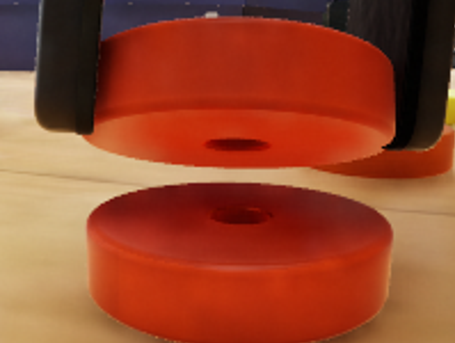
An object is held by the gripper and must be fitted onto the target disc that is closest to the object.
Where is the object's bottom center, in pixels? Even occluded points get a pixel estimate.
[236, 145]
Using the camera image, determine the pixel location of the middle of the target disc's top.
[240, 215]
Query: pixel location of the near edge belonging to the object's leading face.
[236, 107]
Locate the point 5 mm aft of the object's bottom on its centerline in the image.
[237, 103]
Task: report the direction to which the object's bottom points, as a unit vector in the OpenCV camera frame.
[-0.01, 0.98, -0.19]
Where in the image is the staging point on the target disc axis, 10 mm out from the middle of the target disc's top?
[242, 133]
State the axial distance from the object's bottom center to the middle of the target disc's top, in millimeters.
8.7 mm
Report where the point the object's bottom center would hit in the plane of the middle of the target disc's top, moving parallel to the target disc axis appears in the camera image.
[234, 216]
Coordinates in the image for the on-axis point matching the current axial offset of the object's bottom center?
[242, 144]
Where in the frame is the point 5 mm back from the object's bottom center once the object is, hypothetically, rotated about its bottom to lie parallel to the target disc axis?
[238, 102]
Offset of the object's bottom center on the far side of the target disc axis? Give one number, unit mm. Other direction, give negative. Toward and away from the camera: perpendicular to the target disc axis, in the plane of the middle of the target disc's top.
-0.8
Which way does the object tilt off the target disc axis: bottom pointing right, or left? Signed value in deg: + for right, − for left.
1
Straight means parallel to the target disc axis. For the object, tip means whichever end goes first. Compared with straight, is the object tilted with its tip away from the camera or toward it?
It's tilted with its tip toward the camera.
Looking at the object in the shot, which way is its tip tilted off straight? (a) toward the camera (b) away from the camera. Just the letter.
a
